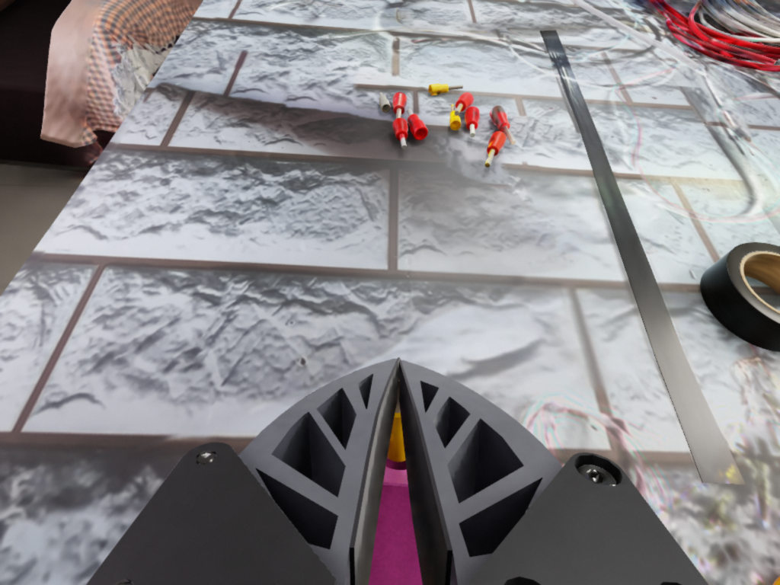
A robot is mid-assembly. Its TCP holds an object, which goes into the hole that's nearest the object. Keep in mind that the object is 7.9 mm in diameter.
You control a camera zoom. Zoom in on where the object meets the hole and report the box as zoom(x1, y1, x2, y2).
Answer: zoom(350, 370, 480, 500)
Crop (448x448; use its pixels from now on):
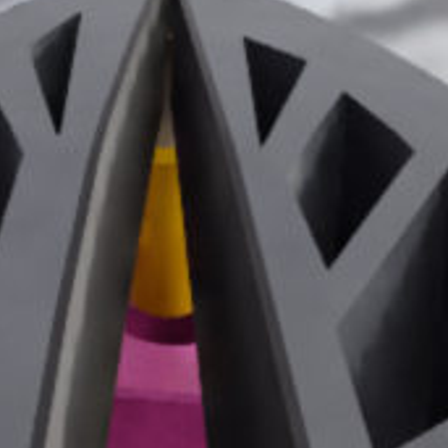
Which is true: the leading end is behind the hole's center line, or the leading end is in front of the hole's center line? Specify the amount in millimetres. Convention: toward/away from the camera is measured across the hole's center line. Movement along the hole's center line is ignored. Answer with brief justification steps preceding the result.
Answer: Leading end at (168, 288), hole at (161, 325)
Gap along the axis ≈ 2.7 mm
Pushed straight in, it lands at (165, 318)
Its miss has a component of 7.6 px away from the viewer
Scale that way ≈ 4.04 px/mm
Offset = 7.6 / 4.04 = 1.9 mm
Final answer: 1.9 mm behind
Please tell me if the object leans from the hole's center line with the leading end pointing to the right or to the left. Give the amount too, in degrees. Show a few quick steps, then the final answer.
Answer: Leading end at (168, 288)
20 mm back along its center line: (164, 98)
If it were straight, that would be at (194, 68)
The difference has a component of 25.3 px to the left
At about 11.09 px/mm, that's 25.3 / 11.09 = 2.3 mm
Its rear end leans asin(2.3 / 20) = 7° that way, so its leading end points to the right
Final answer: 7 degrees right
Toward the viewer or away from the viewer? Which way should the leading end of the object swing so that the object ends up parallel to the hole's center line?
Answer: toward
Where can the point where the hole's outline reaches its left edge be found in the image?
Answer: (111, 317)
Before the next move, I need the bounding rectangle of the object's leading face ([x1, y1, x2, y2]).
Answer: [125, 258, 212, 319]
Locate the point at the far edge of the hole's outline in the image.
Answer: (163, 307)
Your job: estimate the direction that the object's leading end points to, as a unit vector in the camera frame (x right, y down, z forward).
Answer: [0.03, 0.95, 0.31]
